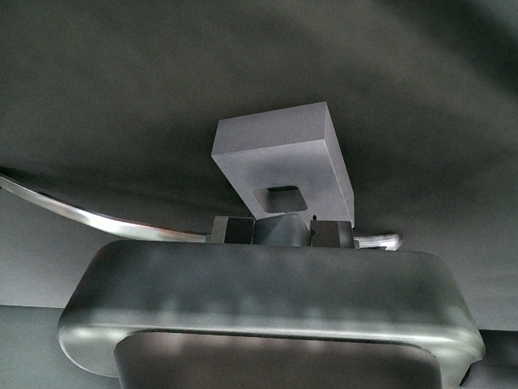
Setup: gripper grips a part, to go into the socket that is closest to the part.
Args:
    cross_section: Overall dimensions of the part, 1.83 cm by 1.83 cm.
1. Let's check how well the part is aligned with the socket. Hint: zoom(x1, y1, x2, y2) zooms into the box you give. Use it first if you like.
zoom(220, 140, 350, 270)
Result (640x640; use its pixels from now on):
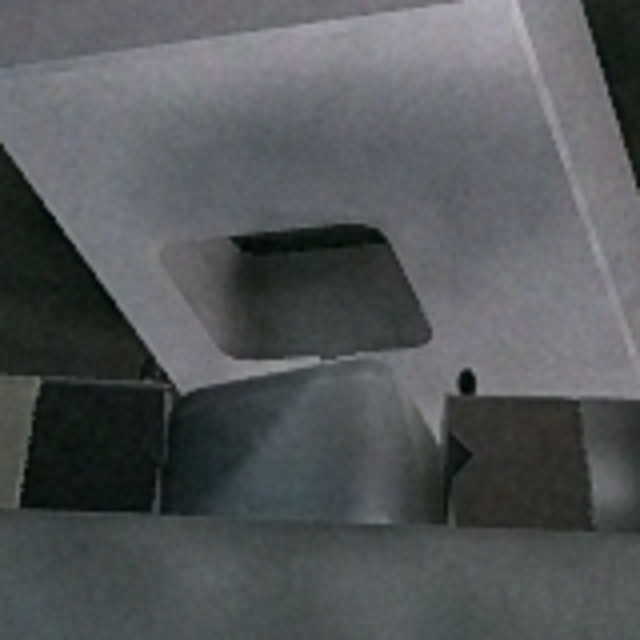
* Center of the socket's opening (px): (298, 296)
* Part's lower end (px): (312, 417)
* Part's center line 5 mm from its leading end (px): (311, 471)
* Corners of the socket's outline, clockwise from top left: (148, 244), (379, 220), (441, 346), (227, 363)
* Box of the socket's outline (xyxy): [148, 220, 441, 363]
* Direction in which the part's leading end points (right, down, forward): [0.07, -0.78, 0.62]
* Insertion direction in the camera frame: [0.12, -0.84, 0.53]
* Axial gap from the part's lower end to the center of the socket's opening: 10.8 mm
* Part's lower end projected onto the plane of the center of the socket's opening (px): (324, 300)
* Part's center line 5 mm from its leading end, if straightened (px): (307, 475)
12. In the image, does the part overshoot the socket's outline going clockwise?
No.
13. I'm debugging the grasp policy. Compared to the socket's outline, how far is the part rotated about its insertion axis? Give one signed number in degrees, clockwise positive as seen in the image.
-4°
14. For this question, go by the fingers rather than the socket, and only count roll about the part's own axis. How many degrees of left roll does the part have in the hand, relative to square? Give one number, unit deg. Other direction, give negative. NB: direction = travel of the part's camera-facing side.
22
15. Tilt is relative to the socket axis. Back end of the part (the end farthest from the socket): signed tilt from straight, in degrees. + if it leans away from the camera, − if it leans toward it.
-6°
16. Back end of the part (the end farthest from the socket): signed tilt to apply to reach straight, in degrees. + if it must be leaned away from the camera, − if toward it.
6°
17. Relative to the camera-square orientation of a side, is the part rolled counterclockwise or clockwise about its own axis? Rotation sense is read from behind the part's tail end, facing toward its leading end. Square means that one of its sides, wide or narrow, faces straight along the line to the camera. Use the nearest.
Counterclockwise
